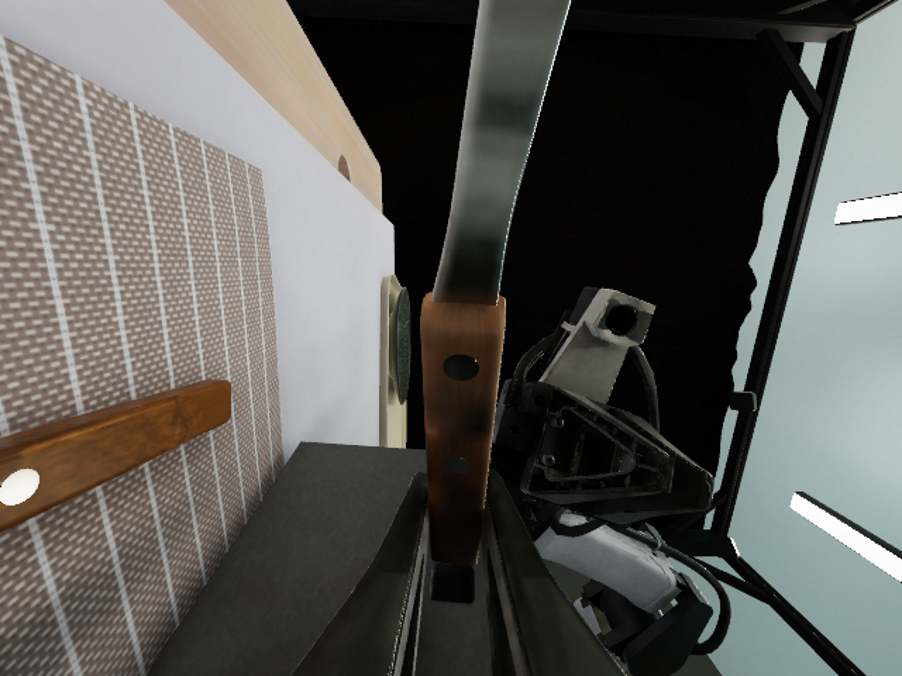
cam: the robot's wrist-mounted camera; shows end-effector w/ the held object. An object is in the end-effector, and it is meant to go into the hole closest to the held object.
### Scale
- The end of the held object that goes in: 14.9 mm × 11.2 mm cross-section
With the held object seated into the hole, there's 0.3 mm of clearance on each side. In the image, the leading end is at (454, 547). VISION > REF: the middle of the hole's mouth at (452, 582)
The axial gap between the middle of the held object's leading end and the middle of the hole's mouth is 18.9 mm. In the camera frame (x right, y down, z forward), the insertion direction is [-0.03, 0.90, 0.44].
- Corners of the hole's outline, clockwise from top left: (432, 562), (474, 566), (474, 604), (428, 600)
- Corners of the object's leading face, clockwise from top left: (436, 528), (476, 533), (475, 569), (431, 563)
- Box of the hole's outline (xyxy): [428, 562, 474, 604]
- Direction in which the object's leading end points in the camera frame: [-0.02, 0.78, 0.62]
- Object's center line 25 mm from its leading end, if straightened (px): (457, 496)
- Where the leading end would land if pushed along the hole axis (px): (453, 580)
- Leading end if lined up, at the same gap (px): (454, 550)
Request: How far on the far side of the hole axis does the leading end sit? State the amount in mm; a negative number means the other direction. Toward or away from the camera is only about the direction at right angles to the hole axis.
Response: 0.7
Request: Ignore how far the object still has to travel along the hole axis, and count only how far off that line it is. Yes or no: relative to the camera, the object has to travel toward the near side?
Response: Yes
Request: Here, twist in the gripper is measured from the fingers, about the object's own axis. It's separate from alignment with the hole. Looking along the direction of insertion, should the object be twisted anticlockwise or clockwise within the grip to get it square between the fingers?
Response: anticlockwise
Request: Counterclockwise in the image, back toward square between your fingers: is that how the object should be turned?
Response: Yes
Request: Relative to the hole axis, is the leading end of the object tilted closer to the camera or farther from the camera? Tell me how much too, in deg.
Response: 12 degrees farther
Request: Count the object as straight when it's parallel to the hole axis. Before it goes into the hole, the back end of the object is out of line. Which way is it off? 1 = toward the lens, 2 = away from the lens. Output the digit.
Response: 1
